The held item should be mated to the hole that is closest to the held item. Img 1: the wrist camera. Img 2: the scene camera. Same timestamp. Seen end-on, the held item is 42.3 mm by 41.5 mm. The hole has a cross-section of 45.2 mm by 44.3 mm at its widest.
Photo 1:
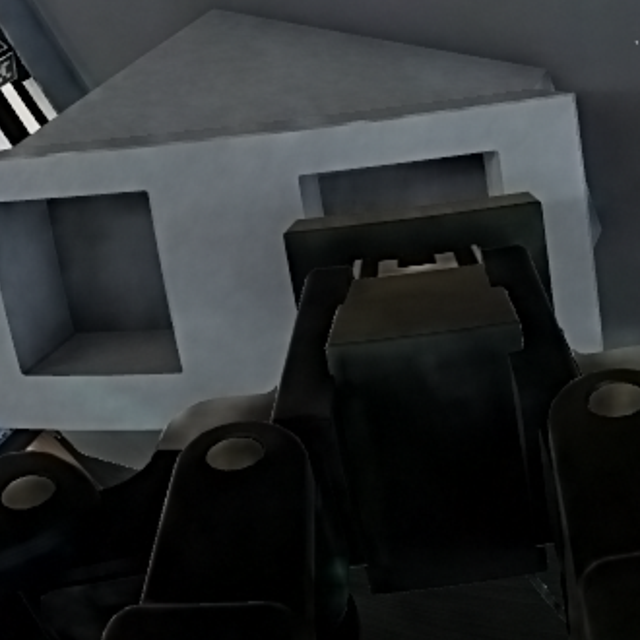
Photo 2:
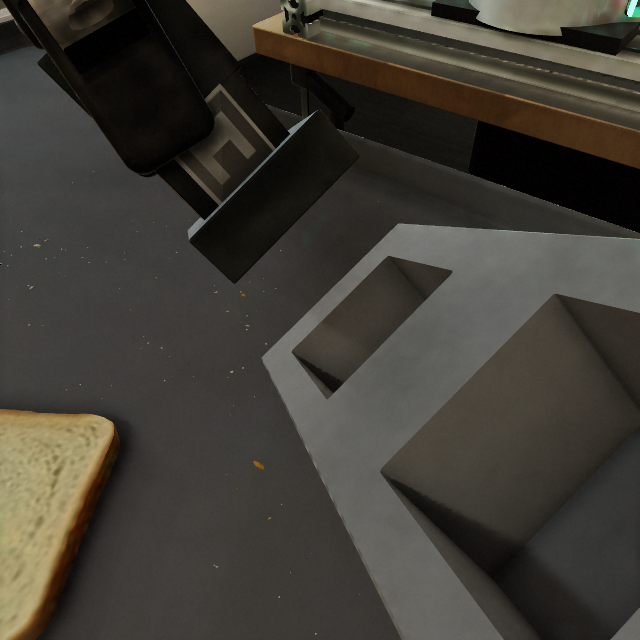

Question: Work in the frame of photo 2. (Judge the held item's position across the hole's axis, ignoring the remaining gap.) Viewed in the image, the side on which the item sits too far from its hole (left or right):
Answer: Right

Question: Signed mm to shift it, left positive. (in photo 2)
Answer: 2.2 mm

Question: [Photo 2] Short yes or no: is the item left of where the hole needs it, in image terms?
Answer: No

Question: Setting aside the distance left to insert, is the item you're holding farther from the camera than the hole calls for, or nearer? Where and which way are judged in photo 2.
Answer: Farther

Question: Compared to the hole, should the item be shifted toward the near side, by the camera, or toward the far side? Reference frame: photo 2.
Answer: Toward the near side, 2.0 mm.
